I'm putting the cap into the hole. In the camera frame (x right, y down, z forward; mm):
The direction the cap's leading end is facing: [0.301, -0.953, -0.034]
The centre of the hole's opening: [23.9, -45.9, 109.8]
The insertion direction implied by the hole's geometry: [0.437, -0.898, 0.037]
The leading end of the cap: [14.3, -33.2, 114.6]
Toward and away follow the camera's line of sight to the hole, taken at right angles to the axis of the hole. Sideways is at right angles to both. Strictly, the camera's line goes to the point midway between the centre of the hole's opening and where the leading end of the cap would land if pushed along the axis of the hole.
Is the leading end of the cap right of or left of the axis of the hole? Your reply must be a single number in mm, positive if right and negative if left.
-3.0
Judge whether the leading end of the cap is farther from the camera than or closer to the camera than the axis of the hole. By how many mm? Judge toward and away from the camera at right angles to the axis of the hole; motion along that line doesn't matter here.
farther, 5.3 mm
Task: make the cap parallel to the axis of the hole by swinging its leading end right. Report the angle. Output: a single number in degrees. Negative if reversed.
8
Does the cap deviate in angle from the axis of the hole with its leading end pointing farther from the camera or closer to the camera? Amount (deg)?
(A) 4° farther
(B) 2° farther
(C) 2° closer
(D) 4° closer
D
